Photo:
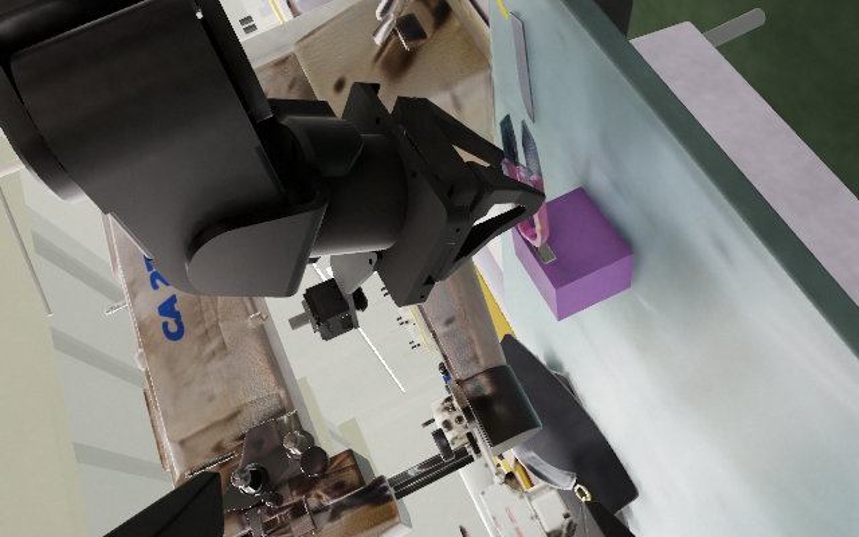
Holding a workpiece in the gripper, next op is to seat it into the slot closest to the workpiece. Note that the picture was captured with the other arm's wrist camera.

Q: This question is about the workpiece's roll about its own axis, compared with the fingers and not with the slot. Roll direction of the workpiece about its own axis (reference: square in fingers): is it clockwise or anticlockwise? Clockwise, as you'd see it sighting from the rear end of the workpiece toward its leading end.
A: anticlockwise
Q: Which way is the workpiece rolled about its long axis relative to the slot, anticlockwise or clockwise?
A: anticlockwise
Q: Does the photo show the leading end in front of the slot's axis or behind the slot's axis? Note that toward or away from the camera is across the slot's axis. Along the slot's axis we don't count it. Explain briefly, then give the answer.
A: Leading end at [533, 238], slot at [539, 245]
Gap along the axis ≈ 10.4 mm
Pushed straight in, it lands at [534, 248]
Its miss has a component of 2.1 px toward the viewer
Scale that way ≈ 1.22 px/mm
Offset = 2.1 / 1.22 = 1.7 mm
Answer: in front
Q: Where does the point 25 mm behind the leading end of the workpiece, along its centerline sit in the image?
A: [529, 214]
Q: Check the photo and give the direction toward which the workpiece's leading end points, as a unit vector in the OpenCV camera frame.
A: [0.23, 0.56, 0.80]
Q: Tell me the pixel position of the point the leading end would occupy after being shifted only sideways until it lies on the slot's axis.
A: [538, 236]
